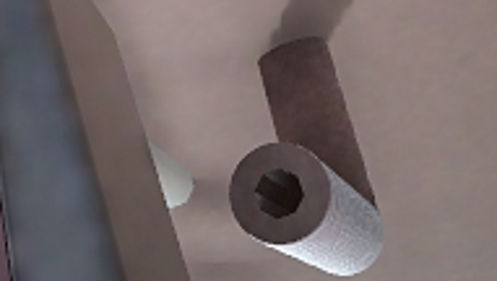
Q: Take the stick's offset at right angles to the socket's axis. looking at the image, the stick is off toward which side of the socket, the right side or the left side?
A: the left side
